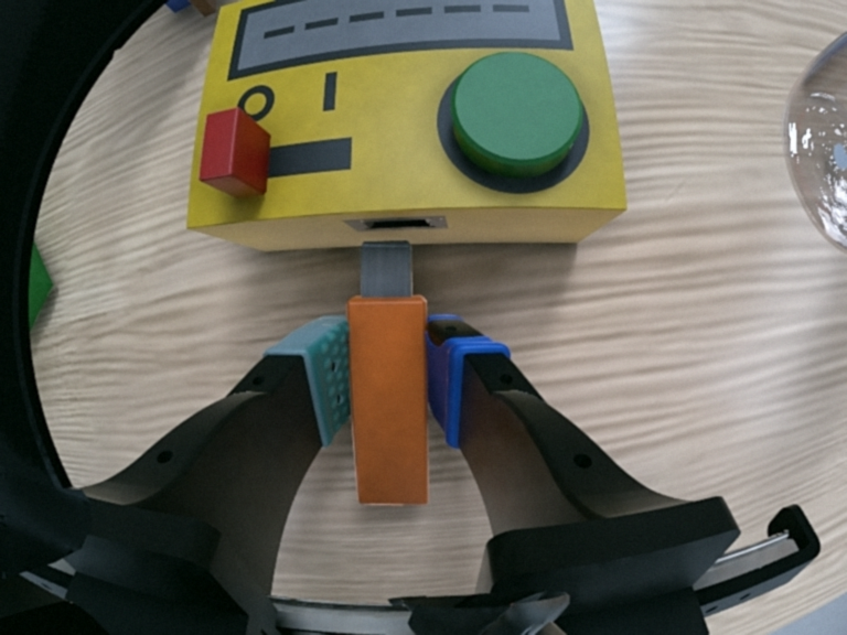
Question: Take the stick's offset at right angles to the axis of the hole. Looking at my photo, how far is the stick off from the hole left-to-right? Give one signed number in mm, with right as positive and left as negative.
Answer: -2.8 mm

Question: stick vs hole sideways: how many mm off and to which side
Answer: 2.8 mm, left

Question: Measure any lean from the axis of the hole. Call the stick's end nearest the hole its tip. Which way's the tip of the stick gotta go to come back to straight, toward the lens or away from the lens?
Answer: Away

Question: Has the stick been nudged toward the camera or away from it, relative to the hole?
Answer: Away from it

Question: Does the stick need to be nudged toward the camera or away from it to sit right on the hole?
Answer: Toward it
